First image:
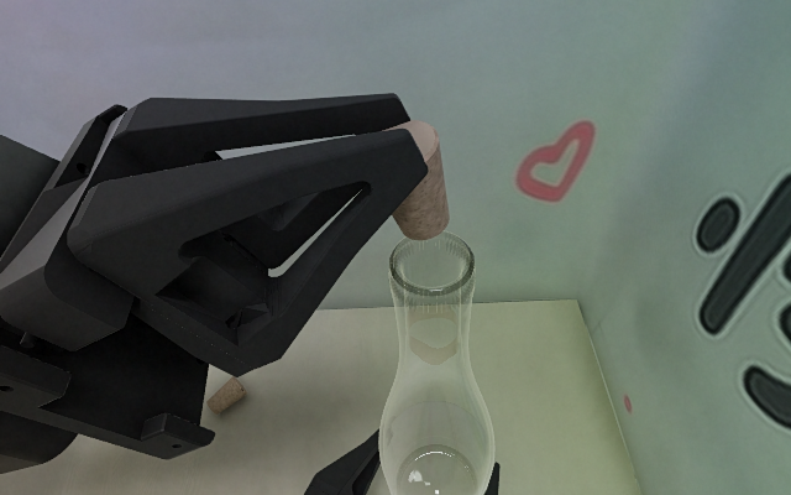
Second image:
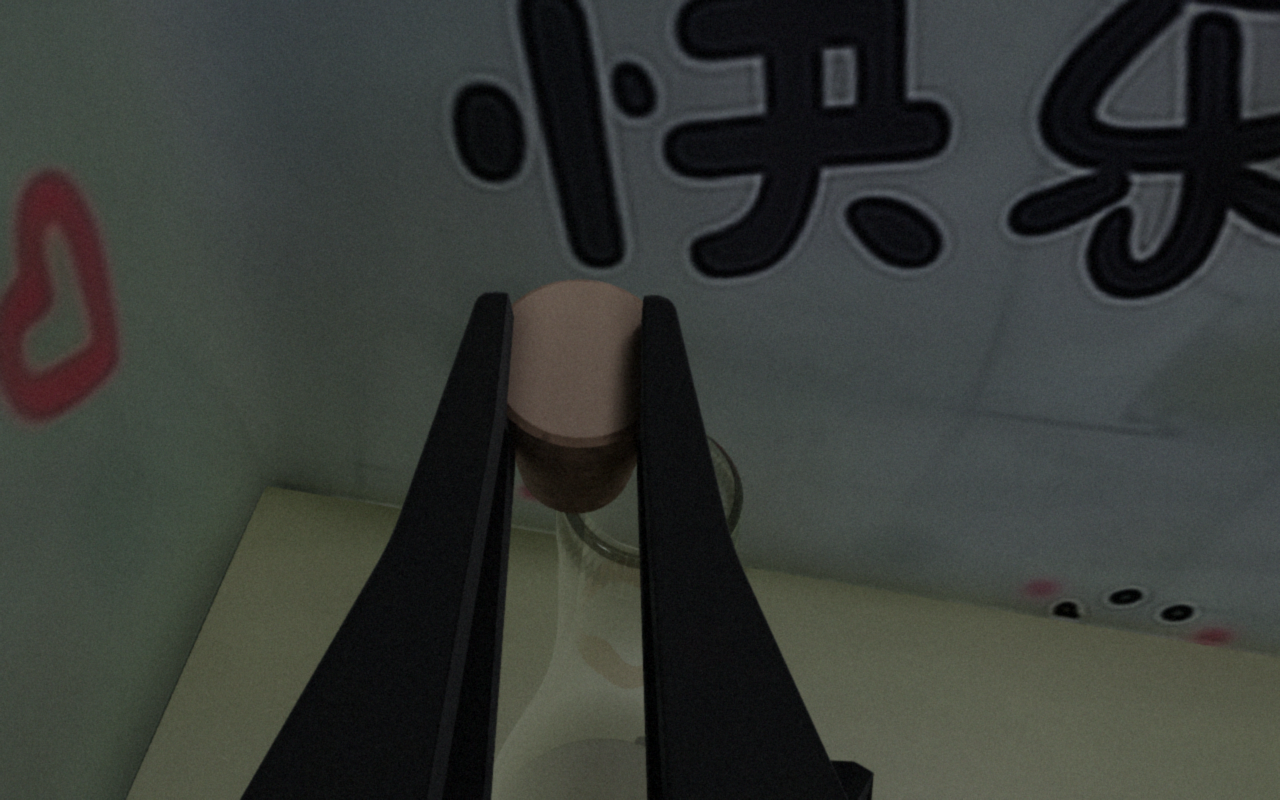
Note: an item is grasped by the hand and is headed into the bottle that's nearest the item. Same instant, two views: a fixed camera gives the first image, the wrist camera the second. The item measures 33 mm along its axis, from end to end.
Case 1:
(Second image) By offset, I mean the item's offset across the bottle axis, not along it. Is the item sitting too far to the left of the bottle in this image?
Yes
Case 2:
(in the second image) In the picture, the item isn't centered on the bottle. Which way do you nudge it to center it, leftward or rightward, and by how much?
Rightward, 11.8 mm
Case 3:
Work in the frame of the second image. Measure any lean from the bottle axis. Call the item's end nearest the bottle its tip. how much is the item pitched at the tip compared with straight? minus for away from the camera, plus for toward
-12°
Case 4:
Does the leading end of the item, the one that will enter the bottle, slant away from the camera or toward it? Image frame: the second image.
away
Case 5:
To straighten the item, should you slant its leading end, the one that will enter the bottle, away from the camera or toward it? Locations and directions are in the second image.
toward
